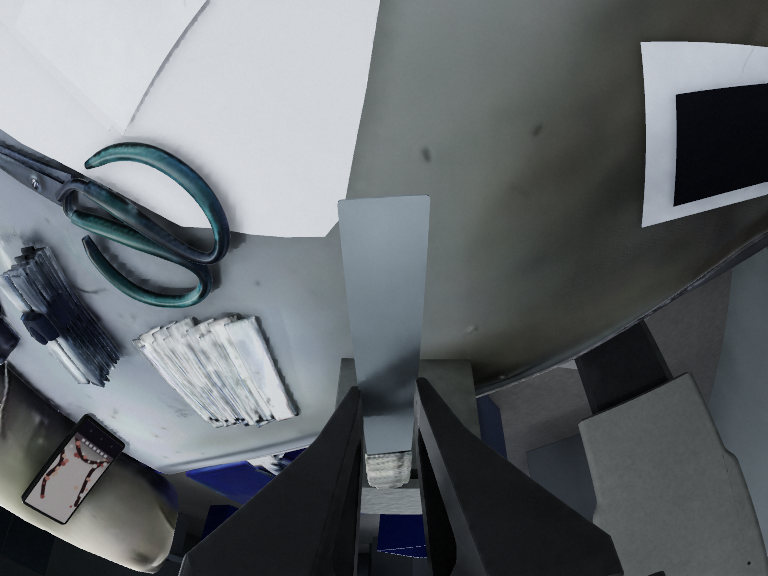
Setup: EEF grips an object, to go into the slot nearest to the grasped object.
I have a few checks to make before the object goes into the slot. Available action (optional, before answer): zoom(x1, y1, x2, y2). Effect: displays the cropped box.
zoom(310, 400, 470, 560)
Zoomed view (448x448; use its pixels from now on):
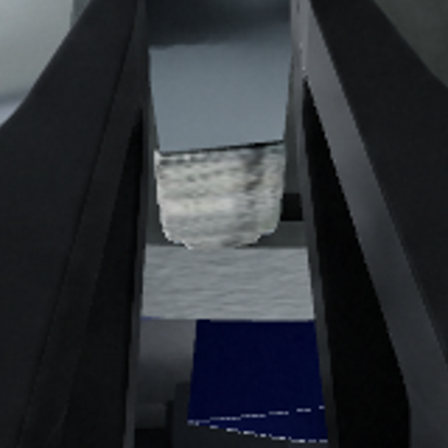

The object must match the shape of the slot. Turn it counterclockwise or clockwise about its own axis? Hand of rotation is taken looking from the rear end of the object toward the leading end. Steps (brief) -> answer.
Across its leading end, its midline runs from (187, 246) to (256, 239)
Matched to the slot, that would run from (187, 242) to (256, 243)
So it's rolled about 8° counterclockwise
=> Clockwise

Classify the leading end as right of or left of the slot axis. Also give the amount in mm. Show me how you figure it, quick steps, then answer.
Leading end at (222, 243), slot at (285, 206)
Gap along the axis ≈ 0.4 mm
Pushed straight in, it lands at (222, 244)
Its miss has a component of 59.8 px left
Scale that way ≈ 5.68 px/mm
Offset = 59.8 / 5.68 = 10.5 mm
=> Left, 10.5 mm

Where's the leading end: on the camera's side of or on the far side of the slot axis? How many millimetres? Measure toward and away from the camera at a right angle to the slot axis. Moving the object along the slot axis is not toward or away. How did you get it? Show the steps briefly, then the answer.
Leading end at (222, 243), slot at (285, 206)
Gap along the axis ≈ 0.4 mm
Pushed straight in, it lands at (222, 244)
Its miss has a component of 42.3 px towards the camera
Scale that way ≈ 5.15 px/mm
Offset = 42.3 / 5.15 = 8.2 mm
=> Camera's side, 8.2 mm

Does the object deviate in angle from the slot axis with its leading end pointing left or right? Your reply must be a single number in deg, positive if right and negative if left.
1

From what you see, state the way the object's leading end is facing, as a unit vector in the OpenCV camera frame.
[0.02, 0.76, 0.65]
